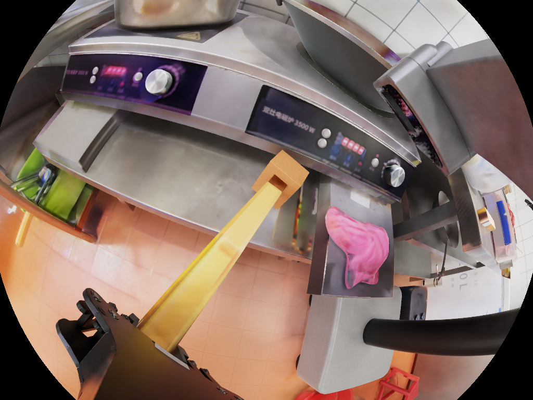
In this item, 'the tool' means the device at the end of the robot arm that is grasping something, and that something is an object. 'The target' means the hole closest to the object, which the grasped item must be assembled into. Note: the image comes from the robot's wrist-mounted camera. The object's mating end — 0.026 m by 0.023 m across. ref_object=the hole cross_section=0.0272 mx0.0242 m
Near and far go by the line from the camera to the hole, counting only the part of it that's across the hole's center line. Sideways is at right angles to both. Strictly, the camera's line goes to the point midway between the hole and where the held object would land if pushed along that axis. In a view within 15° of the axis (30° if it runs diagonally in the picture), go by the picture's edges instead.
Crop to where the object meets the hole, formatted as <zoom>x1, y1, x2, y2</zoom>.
<zoom>220, 160, 320, 260</zoom>
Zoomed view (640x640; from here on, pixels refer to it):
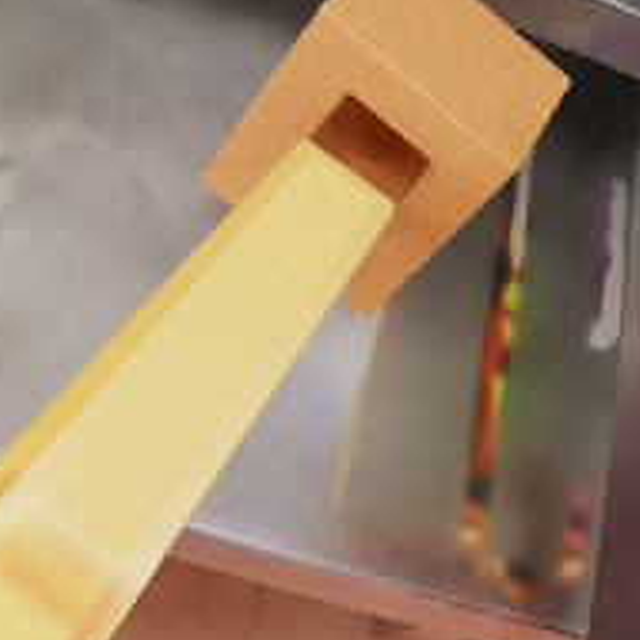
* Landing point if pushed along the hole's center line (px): (367, 154)
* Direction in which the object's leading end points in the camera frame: [0.40, -0.52, 0.75]
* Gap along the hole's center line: 21 mm
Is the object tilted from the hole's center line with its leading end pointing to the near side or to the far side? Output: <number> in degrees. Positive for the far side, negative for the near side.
4.5
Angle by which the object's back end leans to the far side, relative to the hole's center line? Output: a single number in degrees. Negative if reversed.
-4.5
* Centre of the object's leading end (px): (327, 202)
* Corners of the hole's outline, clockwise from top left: (345, 88), (440, 168), (384, 227), (295, 153)
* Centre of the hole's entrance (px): (365, 160)
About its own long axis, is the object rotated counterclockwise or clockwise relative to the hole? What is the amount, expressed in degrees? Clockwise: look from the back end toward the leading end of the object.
5.0° counterclockwise
